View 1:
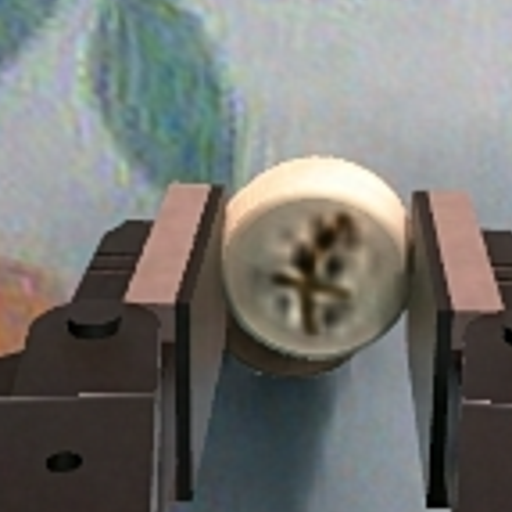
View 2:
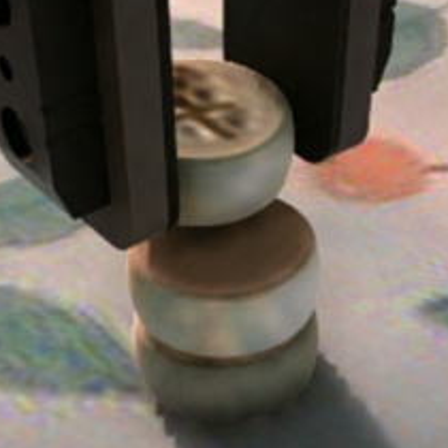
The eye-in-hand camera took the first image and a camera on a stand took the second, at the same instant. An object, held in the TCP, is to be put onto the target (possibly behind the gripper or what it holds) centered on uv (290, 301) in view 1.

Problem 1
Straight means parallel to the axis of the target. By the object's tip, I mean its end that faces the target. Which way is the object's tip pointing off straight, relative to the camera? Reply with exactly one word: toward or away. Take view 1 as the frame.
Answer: toward

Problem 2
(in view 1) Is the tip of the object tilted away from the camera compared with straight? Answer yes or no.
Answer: no

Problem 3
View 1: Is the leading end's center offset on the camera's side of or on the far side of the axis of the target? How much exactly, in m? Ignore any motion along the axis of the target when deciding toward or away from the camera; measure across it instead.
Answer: camera's side, 0.0106 m

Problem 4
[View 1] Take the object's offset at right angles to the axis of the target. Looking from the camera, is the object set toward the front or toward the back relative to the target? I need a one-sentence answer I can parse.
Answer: It is set toward the front.
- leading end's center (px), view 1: [318, 239]
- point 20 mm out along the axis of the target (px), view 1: [280, 373]
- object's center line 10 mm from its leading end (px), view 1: [316, 277]
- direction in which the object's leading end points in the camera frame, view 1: [0.02, -0.36, 0.93]
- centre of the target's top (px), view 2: [222, 238]
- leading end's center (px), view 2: [195, 171]
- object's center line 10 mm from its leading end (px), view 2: [196, 106]
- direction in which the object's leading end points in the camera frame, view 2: [-0.06, 0.70, 0.71]
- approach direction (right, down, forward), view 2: [0.01, 0.74, 0.67]
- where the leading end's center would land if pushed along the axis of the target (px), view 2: [196, 191]
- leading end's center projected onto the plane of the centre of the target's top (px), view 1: [319, 230]
